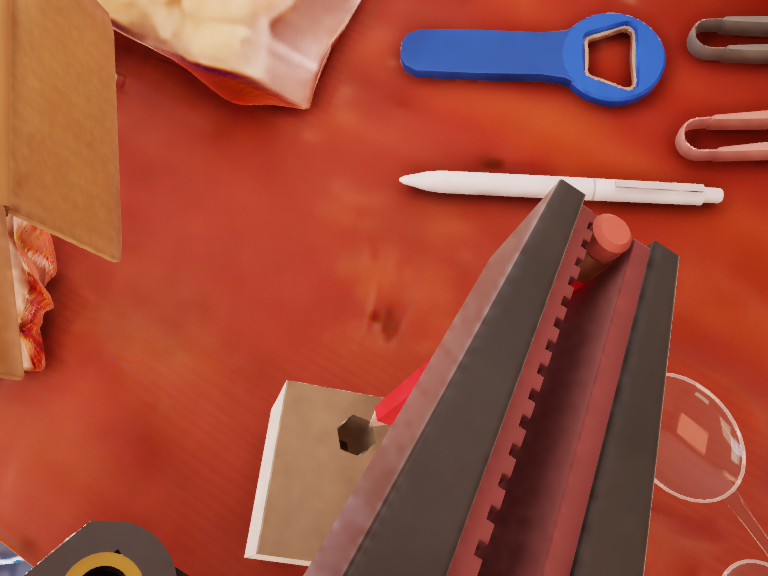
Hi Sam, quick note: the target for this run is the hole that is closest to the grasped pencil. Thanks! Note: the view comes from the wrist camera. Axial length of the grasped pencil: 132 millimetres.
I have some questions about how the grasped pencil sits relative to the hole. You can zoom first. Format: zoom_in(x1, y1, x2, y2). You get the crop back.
zoom_in(300, 380, 420, 500)
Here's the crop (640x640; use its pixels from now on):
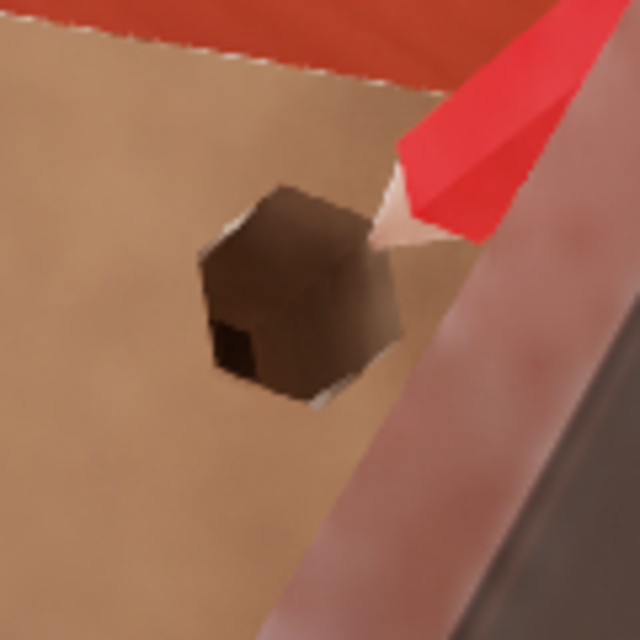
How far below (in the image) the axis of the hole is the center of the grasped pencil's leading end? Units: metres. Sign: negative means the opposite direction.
-0.0023
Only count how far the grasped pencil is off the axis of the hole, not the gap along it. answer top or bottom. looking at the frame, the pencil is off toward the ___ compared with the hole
top
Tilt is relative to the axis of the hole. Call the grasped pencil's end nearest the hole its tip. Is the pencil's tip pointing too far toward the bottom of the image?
Yes
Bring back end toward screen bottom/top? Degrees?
Toward screen bottom, 2°
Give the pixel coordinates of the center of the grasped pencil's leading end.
(371, 244)
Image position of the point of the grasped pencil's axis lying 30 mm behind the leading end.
(534, 115)
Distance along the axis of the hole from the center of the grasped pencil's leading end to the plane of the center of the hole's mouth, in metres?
0.0046 m
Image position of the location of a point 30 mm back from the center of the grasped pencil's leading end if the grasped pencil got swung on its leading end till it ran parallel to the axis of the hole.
(508, 133)
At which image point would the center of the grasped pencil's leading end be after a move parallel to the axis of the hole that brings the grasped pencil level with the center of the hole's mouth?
(353, 259)
